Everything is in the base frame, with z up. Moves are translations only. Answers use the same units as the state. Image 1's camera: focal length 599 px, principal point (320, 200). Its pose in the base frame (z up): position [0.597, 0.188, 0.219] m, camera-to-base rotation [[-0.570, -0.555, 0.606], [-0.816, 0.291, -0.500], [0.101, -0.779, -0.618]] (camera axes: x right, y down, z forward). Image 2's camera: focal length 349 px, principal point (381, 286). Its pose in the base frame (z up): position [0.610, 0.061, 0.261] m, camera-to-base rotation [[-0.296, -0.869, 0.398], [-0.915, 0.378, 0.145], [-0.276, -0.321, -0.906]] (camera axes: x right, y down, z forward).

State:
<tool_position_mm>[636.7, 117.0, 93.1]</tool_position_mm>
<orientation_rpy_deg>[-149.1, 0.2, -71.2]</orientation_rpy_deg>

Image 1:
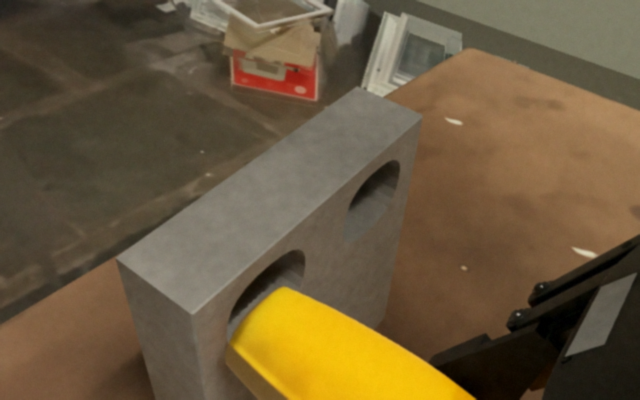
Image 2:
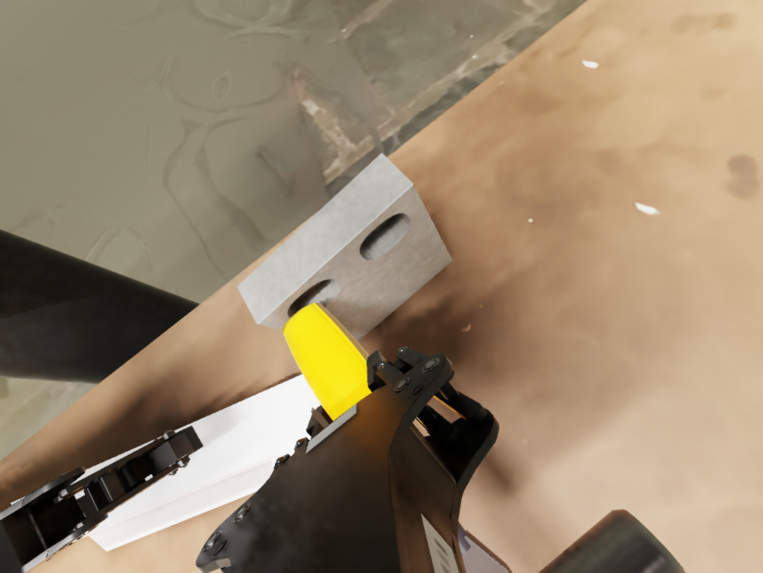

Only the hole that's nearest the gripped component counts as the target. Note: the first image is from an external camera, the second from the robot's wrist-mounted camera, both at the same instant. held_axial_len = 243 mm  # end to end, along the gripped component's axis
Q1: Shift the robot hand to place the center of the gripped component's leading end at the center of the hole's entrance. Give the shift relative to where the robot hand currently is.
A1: [5.8, -9.3, -2.7]
